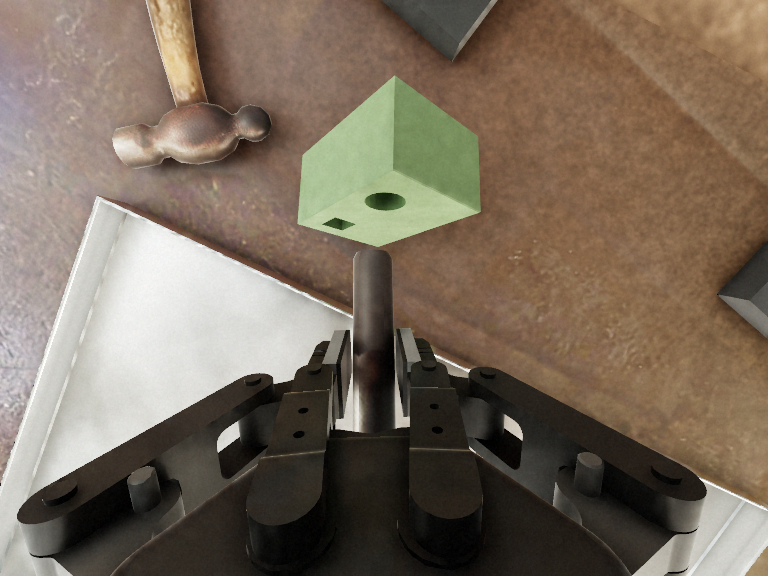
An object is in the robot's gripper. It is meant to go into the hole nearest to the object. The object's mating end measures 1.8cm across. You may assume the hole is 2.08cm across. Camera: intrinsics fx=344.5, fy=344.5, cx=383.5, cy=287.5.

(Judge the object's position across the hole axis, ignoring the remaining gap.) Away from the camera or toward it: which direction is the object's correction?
Away from the camera.
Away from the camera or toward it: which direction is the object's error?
Toward the camera.
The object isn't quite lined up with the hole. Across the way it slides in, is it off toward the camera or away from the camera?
toward
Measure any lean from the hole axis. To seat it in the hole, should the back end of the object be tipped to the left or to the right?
left
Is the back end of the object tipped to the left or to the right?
right
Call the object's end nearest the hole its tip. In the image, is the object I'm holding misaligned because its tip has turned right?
No
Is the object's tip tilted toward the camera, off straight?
Yes.
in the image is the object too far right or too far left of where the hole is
too far left
